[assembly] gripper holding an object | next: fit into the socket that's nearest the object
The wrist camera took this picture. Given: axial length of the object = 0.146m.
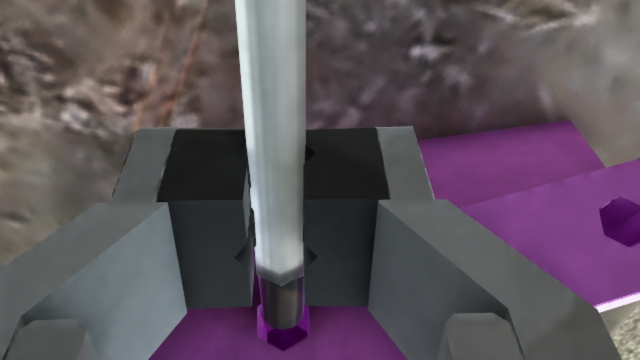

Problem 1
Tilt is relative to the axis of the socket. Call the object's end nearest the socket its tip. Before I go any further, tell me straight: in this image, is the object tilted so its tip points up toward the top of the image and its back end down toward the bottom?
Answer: No
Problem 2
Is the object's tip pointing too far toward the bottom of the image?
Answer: Yes
